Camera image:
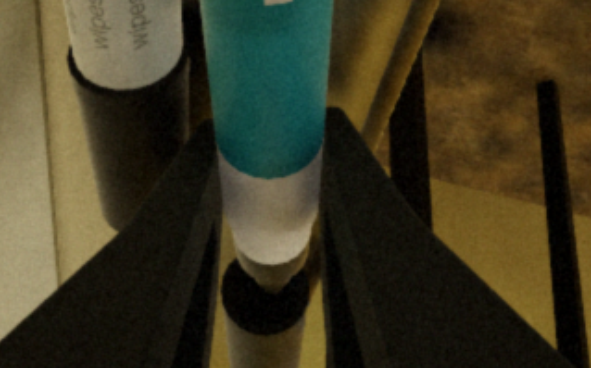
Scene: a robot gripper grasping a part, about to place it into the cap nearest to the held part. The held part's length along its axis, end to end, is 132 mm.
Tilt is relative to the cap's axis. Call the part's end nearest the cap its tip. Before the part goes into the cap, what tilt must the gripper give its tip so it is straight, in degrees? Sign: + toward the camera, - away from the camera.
+4°
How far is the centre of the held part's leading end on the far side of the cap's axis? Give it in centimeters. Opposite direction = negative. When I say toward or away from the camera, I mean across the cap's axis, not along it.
-0.05
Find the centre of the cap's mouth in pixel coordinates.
(265, 288)
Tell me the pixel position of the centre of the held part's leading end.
(272, 288)
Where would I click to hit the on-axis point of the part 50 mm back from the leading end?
(270, 152)
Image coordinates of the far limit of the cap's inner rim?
(266, 253)
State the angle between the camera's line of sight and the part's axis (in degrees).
21°
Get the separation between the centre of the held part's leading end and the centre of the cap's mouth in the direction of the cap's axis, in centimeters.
0.12 cm
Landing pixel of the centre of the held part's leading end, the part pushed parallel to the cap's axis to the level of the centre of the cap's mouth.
(272, 291)
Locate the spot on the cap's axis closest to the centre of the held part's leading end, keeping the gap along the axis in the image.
(265, 285)
